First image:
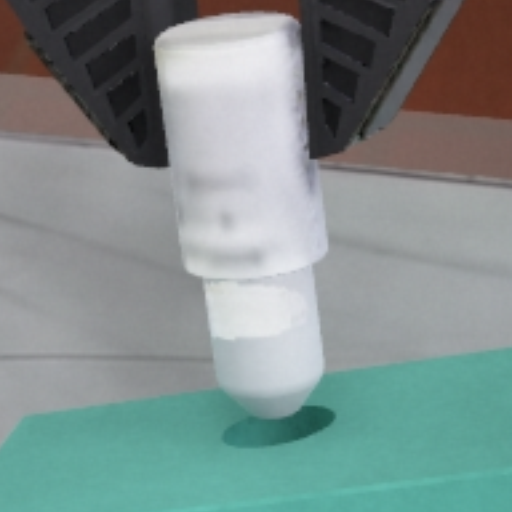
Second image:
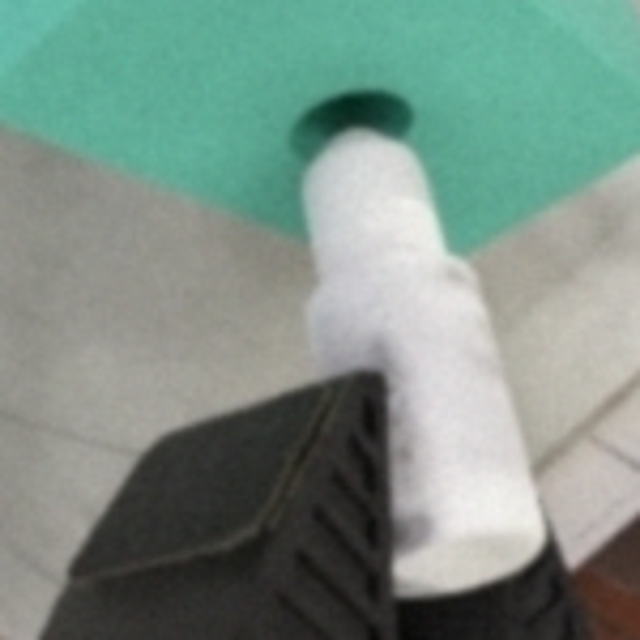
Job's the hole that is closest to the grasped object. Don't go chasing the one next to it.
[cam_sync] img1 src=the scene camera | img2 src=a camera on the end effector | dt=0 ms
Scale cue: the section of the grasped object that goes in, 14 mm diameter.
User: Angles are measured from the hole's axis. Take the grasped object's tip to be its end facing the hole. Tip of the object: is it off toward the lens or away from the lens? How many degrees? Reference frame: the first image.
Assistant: Away from the lens, 3°
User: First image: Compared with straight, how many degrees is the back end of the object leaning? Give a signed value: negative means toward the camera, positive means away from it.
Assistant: -3°
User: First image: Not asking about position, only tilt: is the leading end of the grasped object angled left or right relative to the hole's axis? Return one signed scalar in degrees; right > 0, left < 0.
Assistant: -5
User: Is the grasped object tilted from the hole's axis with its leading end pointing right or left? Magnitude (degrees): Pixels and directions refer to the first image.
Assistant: 5° left
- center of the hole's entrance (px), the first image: (278,426)
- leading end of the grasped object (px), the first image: (275,411)
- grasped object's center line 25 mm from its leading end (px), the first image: (252,230)
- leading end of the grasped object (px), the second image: (353,144)
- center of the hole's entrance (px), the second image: (351,130)
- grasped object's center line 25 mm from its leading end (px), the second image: (397,327)
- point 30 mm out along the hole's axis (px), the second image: (417,360)
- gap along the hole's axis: 1.9 mm
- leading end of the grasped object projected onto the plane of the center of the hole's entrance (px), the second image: (349,131)
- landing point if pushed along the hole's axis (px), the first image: (278,425)
